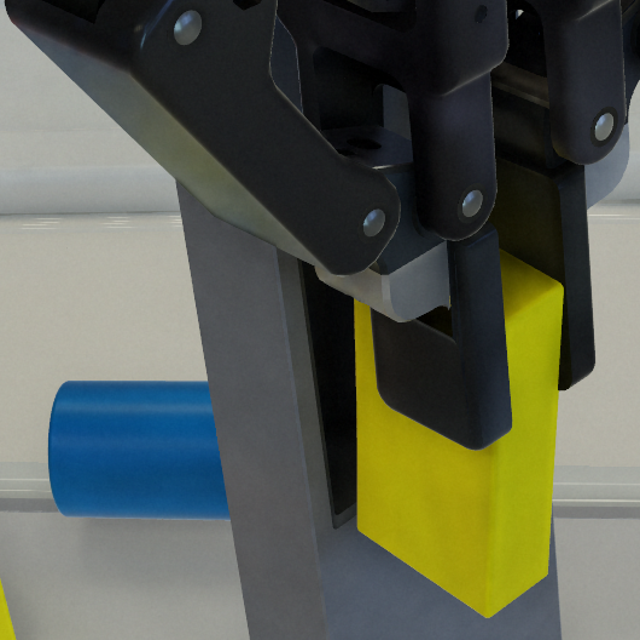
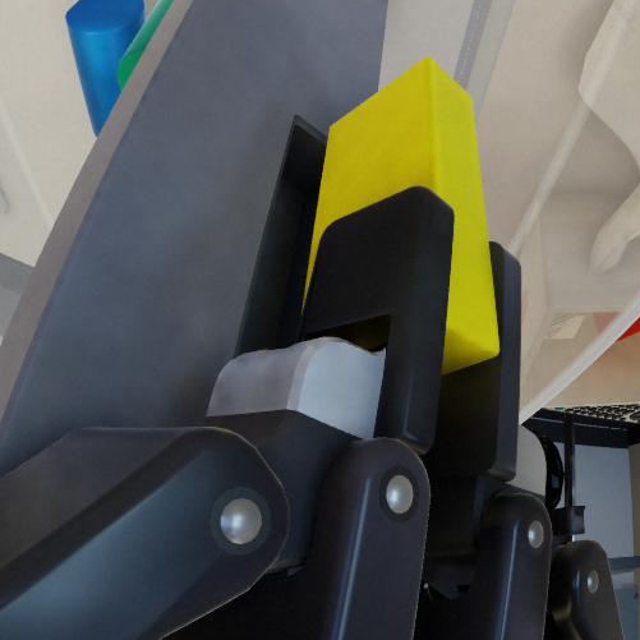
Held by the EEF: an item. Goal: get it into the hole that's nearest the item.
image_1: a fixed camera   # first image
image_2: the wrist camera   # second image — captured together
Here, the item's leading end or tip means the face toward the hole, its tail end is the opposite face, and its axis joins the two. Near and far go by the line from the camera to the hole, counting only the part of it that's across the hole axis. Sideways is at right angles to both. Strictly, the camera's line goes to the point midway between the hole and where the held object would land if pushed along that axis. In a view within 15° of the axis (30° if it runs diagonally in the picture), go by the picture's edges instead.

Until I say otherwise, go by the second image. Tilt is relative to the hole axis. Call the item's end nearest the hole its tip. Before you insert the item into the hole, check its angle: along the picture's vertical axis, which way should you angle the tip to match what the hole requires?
Up
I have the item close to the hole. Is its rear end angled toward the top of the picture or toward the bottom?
Top
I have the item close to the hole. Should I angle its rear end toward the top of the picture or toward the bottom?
Bottom
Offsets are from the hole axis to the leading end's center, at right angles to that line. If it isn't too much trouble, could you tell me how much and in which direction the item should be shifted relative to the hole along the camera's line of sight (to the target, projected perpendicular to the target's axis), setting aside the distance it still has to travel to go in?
3 mm toward the camera
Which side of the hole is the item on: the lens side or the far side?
the far side
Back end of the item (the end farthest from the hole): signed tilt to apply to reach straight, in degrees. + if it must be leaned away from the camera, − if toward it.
-4°
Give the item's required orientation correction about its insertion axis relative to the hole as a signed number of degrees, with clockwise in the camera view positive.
-2°
